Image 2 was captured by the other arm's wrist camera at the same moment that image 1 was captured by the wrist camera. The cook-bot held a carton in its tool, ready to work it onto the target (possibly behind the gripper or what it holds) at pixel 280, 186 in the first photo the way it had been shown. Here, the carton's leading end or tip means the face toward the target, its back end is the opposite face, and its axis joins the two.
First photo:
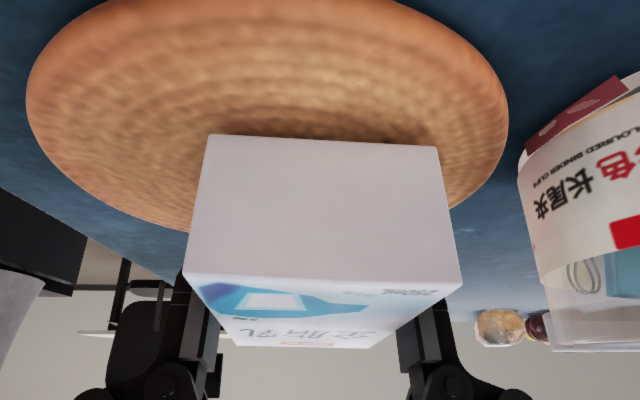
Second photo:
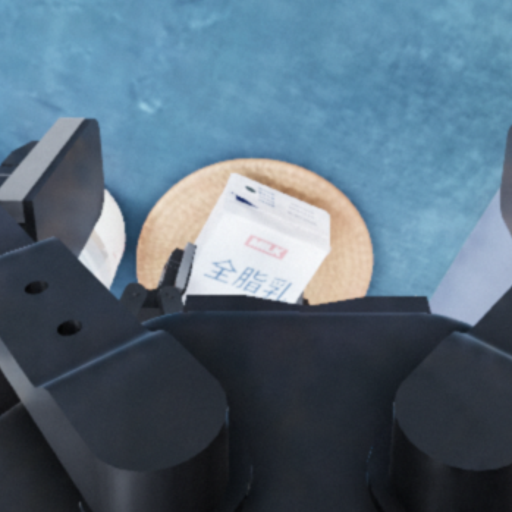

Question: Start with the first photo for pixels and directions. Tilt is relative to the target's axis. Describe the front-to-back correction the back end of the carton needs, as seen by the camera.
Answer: Leaning away from the camera
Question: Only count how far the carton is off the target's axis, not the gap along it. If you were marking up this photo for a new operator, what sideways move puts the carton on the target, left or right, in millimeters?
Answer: Left, 12.6 mm
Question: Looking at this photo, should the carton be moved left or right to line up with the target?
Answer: It should be moved left.
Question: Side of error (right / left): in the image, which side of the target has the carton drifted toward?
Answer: Right
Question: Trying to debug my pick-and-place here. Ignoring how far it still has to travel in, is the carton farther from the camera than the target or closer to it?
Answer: Farther
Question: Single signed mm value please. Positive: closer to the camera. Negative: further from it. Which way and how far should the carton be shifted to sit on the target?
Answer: 14.7
